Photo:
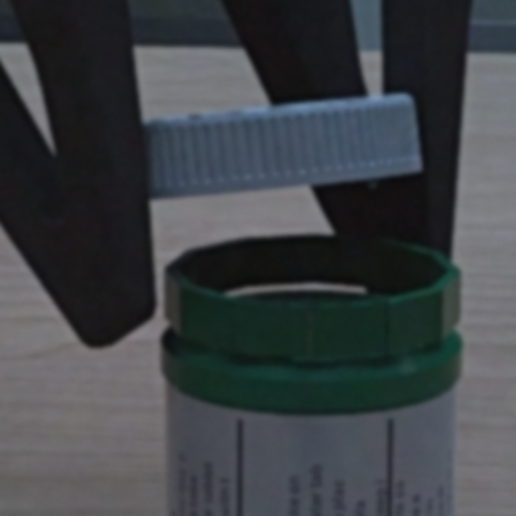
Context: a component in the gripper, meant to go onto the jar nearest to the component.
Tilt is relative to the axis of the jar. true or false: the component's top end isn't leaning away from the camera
false
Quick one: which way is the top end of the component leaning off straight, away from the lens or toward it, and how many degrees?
Away from the lens, 12°
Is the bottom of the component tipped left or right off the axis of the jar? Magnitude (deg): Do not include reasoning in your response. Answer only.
6 degrees right
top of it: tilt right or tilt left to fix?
right
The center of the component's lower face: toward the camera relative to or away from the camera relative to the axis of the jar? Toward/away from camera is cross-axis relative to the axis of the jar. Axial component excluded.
away
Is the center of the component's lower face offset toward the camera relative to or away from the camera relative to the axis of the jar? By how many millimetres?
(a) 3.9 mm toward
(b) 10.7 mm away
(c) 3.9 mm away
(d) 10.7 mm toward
b
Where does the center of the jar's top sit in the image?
x=312, y=267
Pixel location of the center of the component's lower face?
x=253, y=186
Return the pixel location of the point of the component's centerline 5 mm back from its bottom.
x=249, y=145
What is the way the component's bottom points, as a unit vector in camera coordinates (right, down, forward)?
[0.10, 0.99, 0.06]
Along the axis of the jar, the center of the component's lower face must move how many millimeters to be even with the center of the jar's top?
7.4 mm
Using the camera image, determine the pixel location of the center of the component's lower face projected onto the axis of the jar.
x=312, y=207
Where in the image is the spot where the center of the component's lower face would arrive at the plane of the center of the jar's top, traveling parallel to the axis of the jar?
x=253, y=246
